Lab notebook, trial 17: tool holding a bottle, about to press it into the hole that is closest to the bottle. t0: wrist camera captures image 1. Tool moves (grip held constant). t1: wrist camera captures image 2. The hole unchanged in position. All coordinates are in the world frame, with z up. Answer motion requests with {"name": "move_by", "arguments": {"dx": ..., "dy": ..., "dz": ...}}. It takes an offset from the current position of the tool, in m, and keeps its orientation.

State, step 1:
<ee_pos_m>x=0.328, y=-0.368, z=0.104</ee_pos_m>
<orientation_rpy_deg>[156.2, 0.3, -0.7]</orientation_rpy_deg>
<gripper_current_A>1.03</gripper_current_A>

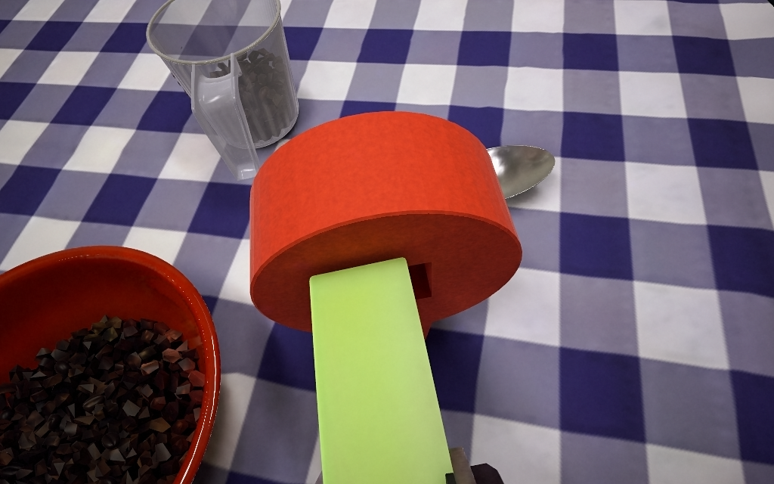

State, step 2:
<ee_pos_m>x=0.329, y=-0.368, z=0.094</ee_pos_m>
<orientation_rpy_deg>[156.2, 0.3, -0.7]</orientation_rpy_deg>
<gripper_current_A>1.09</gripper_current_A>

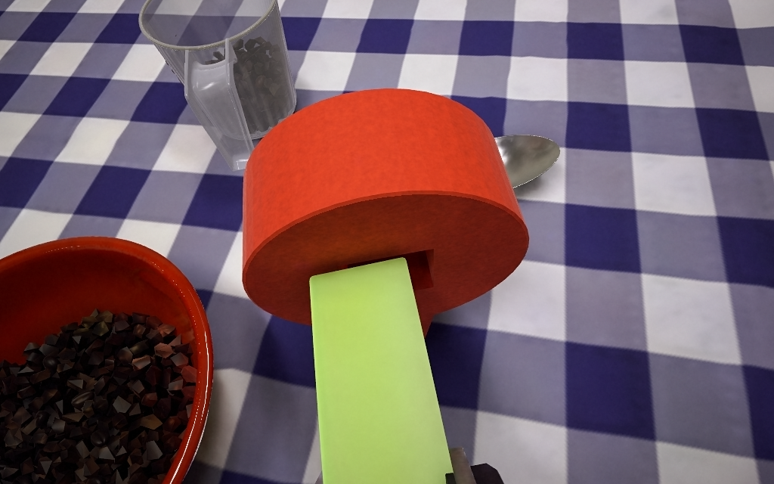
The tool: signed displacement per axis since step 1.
x=0.001, y=0.000, z=-0.010
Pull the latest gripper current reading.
1.09 A
